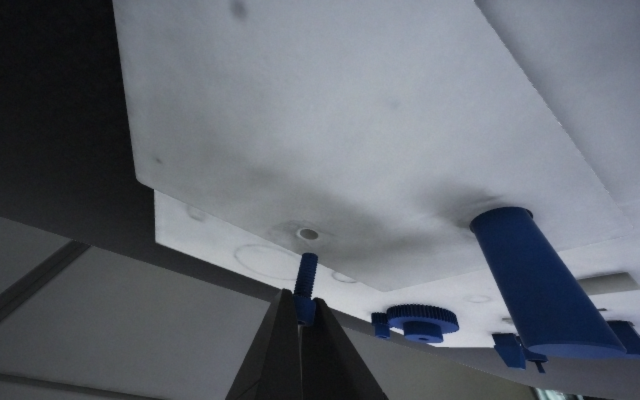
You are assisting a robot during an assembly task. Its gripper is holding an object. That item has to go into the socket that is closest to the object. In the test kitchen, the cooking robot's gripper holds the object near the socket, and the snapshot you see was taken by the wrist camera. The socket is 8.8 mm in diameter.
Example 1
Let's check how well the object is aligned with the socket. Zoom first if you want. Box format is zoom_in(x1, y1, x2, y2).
zoom_in(230, 180, 380, 330)
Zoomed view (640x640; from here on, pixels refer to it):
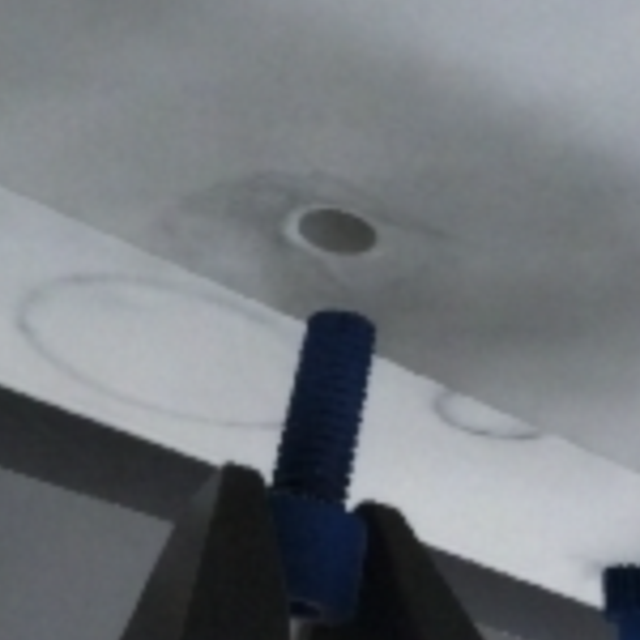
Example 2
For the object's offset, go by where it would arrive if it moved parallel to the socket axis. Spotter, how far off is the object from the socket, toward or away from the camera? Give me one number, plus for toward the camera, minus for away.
-7.7 mm
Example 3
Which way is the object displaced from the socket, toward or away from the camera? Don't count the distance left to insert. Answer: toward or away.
away
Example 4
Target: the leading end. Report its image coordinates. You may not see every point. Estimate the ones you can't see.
(342, 326)
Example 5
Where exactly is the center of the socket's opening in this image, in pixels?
(336, 233)
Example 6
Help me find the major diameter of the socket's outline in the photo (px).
79 px
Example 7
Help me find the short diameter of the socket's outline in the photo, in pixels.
42 px
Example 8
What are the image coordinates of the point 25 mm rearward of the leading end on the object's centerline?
(292, 572)
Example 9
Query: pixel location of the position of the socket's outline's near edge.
(340, 212)
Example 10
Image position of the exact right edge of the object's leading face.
(377, 334)
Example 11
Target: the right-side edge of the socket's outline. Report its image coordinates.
(375, 242)
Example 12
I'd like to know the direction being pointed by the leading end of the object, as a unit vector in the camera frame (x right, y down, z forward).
[0.15, -0.73, 0.67]
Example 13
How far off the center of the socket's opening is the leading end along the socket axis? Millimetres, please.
7.1 mm
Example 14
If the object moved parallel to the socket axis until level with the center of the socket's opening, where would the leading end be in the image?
(353, 272)
